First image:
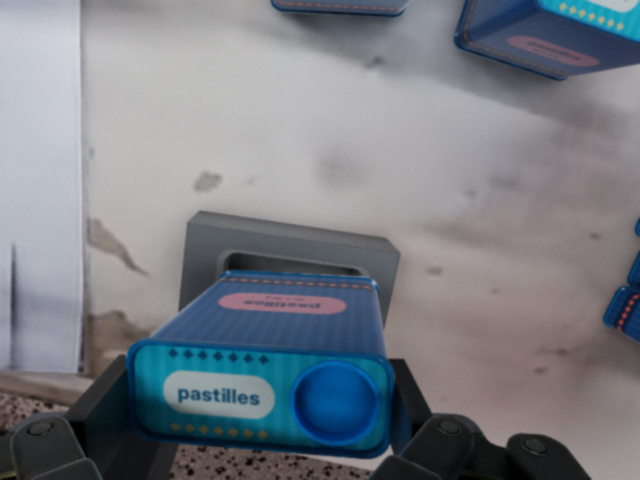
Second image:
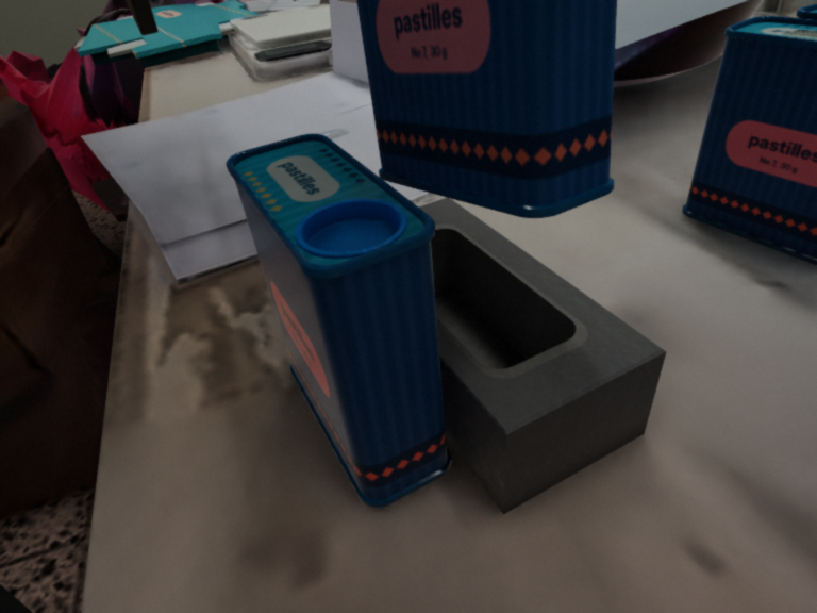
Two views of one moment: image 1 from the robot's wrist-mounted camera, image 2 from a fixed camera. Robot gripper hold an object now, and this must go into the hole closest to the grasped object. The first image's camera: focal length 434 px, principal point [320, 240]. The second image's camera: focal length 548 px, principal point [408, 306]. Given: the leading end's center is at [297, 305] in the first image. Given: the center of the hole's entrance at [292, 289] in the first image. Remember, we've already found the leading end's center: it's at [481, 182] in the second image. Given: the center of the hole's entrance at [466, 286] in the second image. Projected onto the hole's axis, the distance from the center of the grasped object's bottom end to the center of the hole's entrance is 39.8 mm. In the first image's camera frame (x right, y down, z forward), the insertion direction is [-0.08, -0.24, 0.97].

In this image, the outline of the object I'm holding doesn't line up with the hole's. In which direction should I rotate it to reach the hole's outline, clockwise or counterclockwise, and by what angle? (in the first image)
Clockwise, 8°.

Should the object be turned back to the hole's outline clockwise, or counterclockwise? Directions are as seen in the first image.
clockwise

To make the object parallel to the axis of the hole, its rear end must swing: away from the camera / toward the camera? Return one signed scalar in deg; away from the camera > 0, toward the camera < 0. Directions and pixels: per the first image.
5

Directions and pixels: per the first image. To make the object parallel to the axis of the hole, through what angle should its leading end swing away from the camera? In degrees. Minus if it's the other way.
-5

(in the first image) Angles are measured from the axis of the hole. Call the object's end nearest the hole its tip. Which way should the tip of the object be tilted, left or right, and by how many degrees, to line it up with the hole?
Left, 9 degrees

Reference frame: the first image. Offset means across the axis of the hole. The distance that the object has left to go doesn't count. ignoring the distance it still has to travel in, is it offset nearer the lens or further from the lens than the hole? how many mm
nearer the lens, 6 mm

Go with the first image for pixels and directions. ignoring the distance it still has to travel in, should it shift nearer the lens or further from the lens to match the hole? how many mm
further from the lens, 6 mm
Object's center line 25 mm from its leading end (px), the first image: [290, 322]
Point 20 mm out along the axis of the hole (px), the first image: [293, 301]
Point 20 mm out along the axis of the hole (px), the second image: [465, 239]
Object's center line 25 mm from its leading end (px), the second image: [476, 100]
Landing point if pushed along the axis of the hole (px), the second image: [482, 282]
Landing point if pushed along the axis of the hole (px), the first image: [295, 279]
